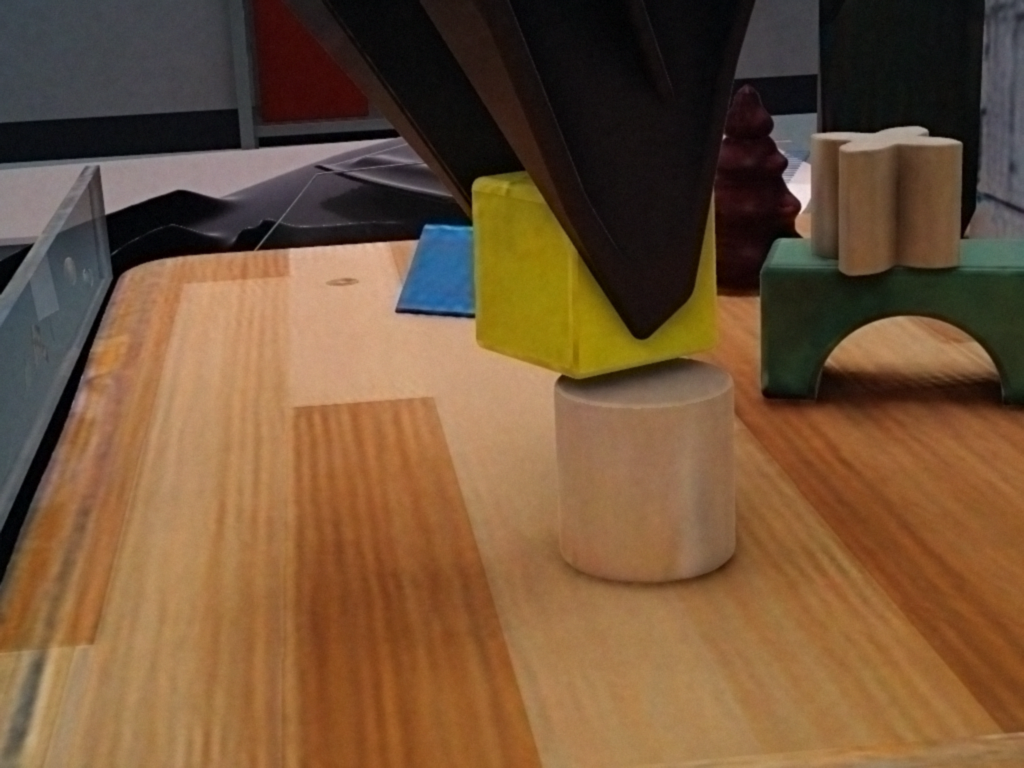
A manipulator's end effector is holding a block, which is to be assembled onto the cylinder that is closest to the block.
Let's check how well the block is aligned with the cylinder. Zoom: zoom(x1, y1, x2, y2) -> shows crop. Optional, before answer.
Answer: zoom(240, 0, 770, 530)
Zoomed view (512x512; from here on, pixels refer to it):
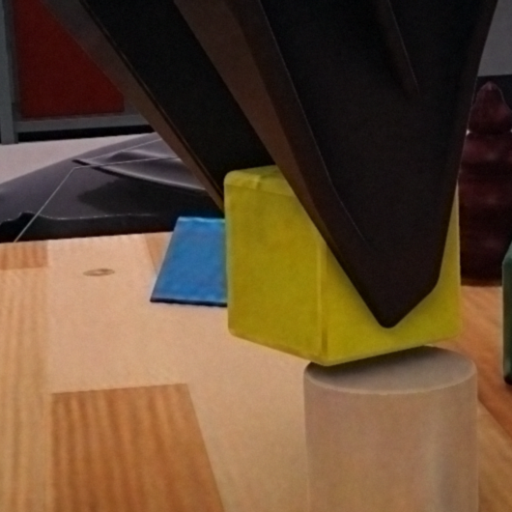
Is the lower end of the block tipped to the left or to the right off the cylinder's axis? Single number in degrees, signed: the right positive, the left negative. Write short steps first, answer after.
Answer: Lower end at (343, 337)
10 mm back along its center line: (341, 280)
If it were straight, that would be at (341, 281)
The difference has a component of 0.2 px to the left
At about 5.87 px/mm, that's 0.2 / 5.87 = 0.0 mm
Its back end leans asin(0.0 / 10) = 0° that way
Answer: 0
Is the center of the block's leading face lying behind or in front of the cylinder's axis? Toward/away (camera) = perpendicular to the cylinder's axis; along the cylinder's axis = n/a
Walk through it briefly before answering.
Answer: Lower end at (343, 337), cylinder at (389, 365)
Gap along the axis ≈ 2.2 mm
Pushed straight on, it lands at (343, 350)
Its miss has a component of 16.5 px away from the viewer
Scale that way ≈ 1.62 px/mm
Offset = 16.5 / 1.62 = 10.2 mm
Answer: behind
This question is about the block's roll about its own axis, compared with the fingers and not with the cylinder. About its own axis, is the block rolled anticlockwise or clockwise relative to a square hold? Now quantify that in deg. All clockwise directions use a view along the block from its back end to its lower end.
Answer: anticlockwise, 5°
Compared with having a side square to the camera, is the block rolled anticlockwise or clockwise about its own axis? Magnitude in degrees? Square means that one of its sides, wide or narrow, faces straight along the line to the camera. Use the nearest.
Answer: anticlockwise, 35°
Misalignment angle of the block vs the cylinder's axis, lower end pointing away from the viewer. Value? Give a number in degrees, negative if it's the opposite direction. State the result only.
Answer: -1
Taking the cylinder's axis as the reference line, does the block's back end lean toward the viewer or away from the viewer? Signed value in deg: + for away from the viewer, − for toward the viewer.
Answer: 1
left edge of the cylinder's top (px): (302, 367)
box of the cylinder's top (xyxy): [304, 342, 477, 390]
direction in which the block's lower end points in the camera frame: [0.05, 0.97, 0.26]
